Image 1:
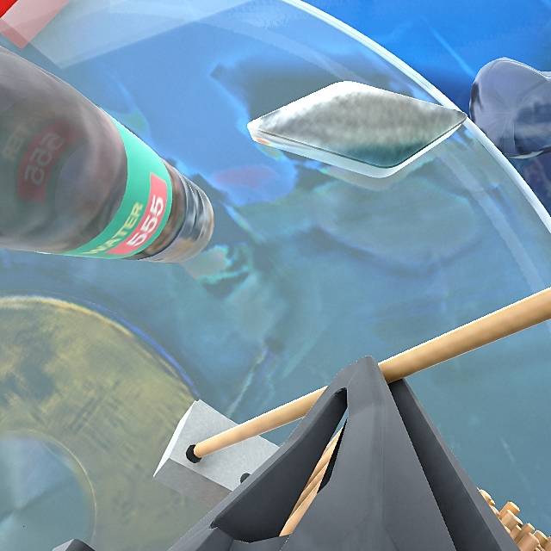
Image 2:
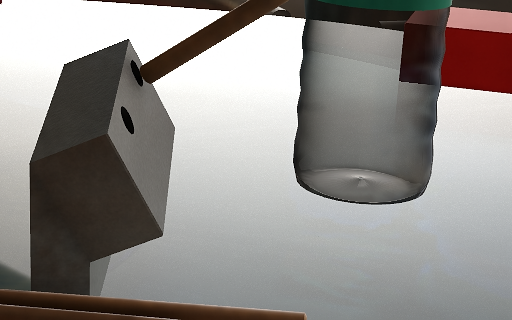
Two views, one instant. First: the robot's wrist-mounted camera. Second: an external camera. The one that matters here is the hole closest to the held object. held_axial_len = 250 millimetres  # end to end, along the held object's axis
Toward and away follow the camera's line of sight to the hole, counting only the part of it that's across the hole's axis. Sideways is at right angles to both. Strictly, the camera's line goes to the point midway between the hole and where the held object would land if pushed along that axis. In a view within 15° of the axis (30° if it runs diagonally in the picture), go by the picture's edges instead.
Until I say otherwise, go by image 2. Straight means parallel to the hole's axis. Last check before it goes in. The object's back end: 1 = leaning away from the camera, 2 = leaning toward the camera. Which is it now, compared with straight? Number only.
2

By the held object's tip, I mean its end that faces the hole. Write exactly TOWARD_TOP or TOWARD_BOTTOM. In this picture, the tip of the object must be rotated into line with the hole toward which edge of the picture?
TOWARD_TOP

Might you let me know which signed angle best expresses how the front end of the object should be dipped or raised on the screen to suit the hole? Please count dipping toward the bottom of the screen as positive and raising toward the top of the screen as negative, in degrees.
-9°

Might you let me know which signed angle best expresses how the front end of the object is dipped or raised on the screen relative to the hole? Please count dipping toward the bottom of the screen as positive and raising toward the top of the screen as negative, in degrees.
+9°

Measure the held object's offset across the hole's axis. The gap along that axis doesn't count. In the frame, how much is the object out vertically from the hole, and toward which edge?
2 mm, toward the bottom edge

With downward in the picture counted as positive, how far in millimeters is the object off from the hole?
+2 mm
